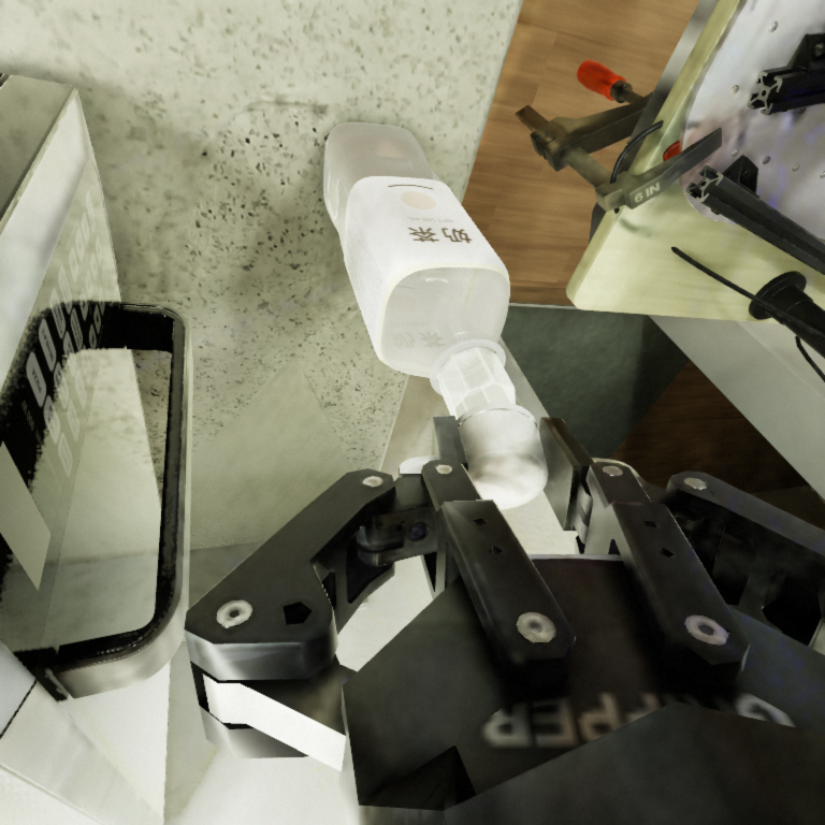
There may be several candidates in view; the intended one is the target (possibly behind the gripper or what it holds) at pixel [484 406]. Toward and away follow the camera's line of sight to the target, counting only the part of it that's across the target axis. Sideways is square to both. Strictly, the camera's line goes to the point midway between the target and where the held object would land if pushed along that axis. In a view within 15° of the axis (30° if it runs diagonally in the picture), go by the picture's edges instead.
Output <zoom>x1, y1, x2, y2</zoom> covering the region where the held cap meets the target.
<zoom>390, 320, 570, 500</zoom>
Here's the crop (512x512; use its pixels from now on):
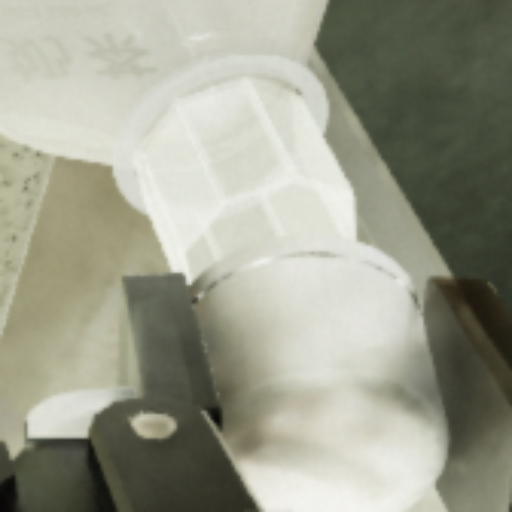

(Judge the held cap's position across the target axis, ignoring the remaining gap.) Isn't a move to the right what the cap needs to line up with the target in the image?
Yes

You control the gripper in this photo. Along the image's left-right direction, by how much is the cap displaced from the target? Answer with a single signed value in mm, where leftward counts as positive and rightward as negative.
+1 mm

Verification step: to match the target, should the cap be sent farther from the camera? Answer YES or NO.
YES

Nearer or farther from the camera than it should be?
nearer

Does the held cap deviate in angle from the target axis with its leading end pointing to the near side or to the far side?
Far side
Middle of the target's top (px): (268, 247)
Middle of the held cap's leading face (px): (294, 323)
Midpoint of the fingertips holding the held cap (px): (294, 349)
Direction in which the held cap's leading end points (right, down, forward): [0.00, -0.72, 0.70]
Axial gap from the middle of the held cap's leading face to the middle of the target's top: 14 mm
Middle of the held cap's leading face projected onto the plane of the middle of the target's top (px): (255, 241)
